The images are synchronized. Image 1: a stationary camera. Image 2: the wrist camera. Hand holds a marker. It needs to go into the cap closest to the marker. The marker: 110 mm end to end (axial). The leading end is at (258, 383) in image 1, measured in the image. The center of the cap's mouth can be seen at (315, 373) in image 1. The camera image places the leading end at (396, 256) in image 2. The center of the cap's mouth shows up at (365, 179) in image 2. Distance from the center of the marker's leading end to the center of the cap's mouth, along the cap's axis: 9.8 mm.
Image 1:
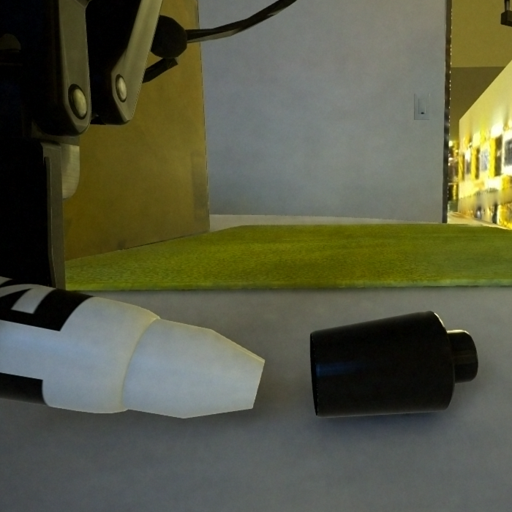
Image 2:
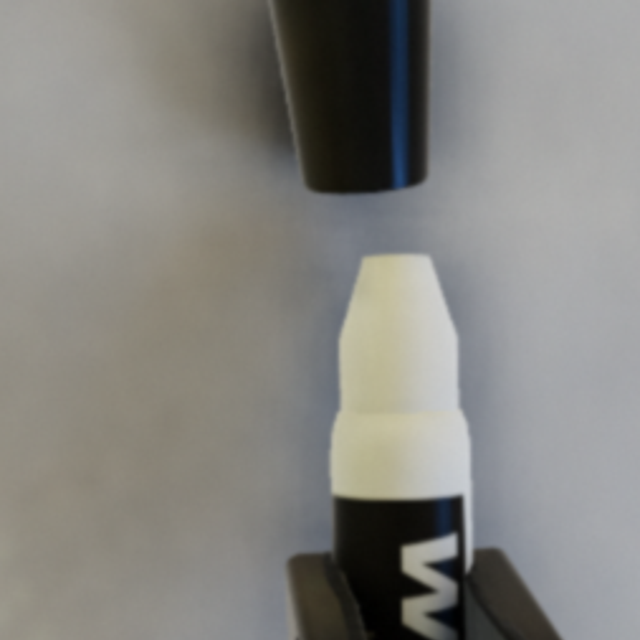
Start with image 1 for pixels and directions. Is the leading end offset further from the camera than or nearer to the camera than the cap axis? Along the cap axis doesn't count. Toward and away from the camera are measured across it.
Nearer
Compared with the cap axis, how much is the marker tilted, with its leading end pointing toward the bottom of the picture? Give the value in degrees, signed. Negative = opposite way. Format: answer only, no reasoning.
+17
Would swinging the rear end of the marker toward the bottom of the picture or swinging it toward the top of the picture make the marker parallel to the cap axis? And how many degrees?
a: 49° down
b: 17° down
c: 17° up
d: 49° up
b
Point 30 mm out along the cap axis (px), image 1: (133, 394)
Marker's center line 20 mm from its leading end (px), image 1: (135, 360)
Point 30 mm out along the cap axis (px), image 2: (382, 412)
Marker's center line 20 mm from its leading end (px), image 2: (399, 420)
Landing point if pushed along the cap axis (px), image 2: (390, 177)
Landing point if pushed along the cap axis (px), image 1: (316, 376)
